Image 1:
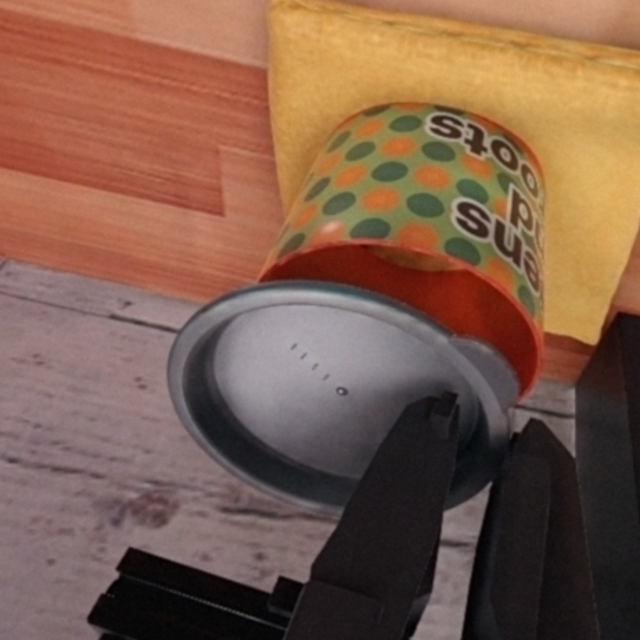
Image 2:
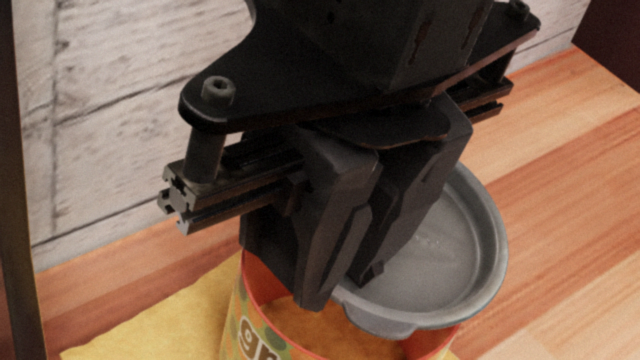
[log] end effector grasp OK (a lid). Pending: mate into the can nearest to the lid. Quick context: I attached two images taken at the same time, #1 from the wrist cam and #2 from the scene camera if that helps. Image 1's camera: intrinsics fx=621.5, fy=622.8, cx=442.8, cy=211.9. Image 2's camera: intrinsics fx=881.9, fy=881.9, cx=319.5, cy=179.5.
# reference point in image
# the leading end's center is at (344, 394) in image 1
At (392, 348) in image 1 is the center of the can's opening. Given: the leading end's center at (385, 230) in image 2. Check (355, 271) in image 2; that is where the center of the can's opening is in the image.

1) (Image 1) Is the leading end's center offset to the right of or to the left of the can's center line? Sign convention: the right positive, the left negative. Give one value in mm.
-7.2

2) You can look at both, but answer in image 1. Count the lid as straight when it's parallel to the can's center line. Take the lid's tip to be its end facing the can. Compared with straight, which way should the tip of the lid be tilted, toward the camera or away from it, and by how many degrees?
Toward the camera, 8°

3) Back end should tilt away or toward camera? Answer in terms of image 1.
away

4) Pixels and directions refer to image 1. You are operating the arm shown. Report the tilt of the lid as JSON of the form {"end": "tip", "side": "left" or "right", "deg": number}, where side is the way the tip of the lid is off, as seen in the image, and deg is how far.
{"end": "tip", "side": "right", "deg": 2}

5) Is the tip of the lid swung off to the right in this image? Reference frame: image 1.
Yes.

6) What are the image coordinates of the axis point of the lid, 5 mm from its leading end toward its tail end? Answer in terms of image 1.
(337, 414)

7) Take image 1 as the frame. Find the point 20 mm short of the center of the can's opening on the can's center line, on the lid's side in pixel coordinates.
(371, 434)

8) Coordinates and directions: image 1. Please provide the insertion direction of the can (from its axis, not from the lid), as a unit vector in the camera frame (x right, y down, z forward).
[0.14, -0.65, 0.74]

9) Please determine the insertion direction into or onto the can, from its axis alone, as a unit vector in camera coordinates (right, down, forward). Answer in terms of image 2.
[-0.20, 0.70, 0.69]

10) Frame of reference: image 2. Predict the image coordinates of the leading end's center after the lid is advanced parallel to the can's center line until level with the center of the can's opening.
(374, 260)

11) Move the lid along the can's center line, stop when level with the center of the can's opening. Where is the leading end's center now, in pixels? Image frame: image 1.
(359, 341)

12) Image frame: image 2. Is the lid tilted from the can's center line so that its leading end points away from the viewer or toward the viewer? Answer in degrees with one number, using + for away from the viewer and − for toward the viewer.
3
